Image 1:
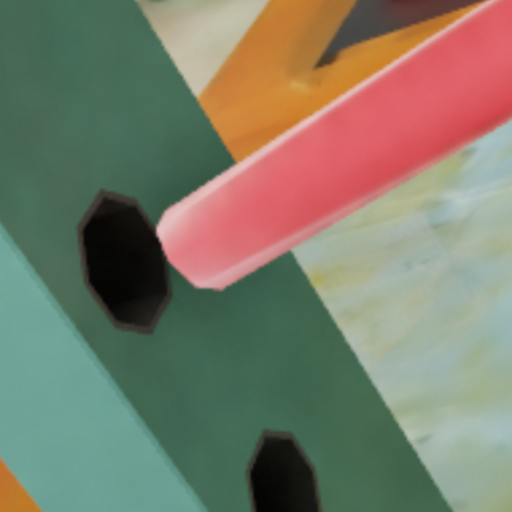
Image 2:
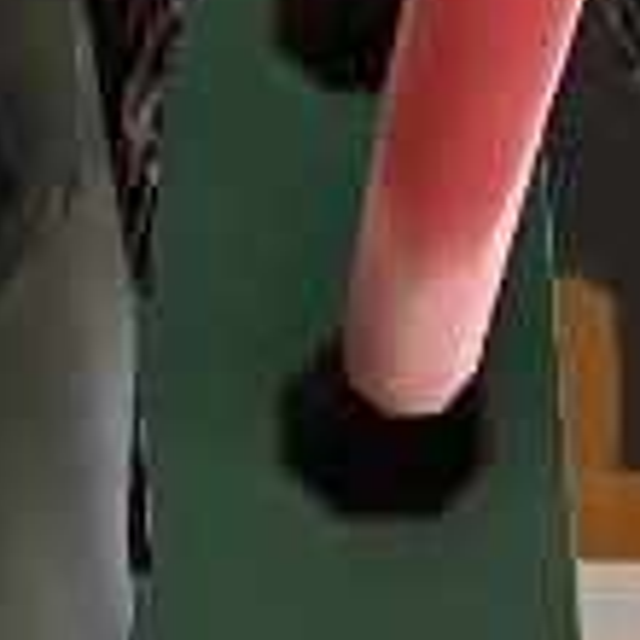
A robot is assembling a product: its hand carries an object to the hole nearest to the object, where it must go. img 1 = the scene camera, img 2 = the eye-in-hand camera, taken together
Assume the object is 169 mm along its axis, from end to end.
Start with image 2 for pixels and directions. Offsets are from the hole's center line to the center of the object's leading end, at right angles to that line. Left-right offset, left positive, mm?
-1.5 mm

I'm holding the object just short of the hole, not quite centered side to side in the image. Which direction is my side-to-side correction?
Leftward.

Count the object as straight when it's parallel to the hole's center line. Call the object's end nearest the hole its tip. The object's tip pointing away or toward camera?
away

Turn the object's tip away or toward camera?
toward
